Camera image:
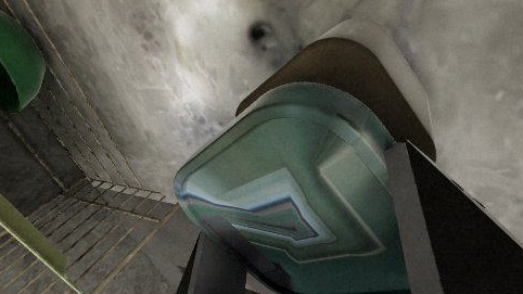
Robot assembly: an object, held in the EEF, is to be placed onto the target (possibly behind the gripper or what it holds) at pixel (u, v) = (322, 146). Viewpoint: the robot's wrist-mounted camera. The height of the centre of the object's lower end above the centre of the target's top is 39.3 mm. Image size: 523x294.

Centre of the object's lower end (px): (304, 209)
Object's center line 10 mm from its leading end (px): (296, 227)
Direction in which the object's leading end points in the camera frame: [0.36, -0.56, 0.75]
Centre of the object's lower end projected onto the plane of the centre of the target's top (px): (328, 155)
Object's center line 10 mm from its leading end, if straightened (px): (296, 227)

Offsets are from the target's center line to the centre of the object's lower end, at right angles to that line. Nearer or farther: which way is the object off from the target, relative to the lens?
Farther

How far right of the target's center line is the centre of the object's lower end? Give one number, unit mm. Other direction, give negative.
+5.1

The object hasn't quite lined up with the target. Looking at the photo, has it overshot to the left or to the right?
It has overshot to the right.
